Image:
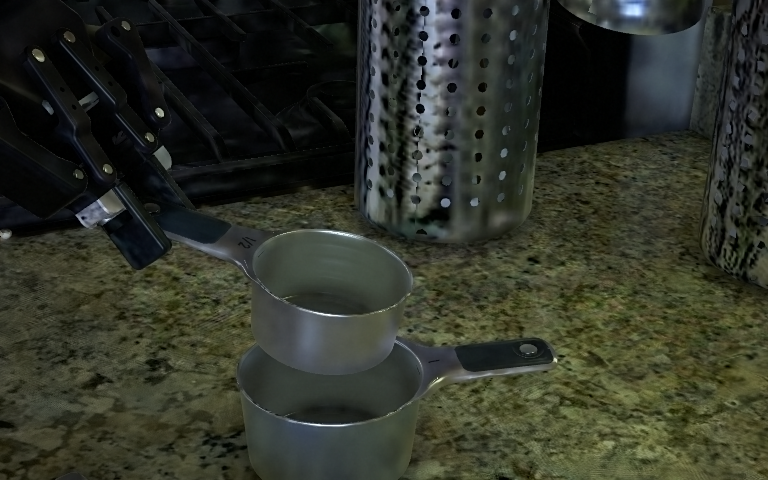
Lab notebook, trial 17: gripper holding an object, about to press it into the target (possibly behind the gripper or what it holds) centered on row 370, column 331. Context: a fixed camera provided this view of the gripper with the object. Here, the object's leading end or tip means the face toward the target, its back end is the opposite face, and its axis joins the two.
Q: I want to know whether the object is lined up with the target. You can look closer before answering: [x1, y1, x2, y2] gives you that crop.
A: [140, 130, 490, 480]
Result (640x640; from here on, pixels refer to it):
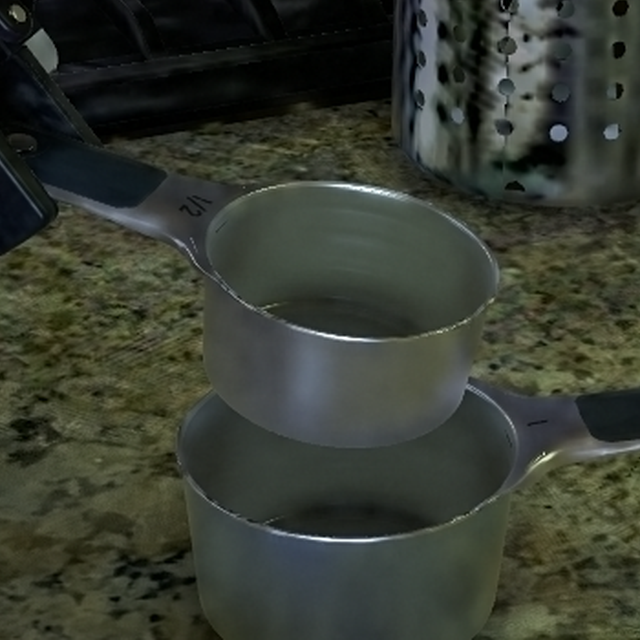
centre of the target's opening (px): (349, 440)
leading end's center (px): (333, 373)
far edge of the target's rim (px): (349, 356)
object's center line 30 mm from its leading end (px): (349, 272)
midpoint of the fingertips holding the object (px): (55, 208)
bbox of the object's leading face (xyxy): [203, 302, 462, 451]
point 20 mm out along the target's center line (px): (350, 371)
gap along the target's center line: 16.4 mm
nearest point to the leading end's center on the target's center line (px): (350, 384)
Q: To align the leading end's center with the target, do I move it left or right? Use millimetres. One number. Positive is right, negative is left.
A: 4.1
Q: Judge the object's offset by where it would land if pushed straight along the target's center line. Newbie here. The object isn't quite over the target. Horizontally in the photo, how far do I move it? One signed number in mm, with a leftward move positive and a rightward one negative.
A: -4.1 mm
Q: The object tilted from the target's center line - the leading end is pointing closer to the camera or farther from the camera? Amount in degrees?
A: farther, 3°
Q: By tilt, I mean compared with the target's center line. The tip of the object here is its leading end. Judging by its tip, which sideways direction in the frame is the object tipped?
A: Left
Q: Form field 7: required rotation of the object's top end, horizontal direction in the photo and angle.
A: Left, 7°
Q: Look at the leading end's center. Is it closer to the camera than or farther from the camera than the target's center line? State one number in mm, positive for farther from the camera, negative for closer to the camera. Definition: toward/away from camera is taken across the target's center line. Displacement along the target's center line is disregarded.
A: 5.2
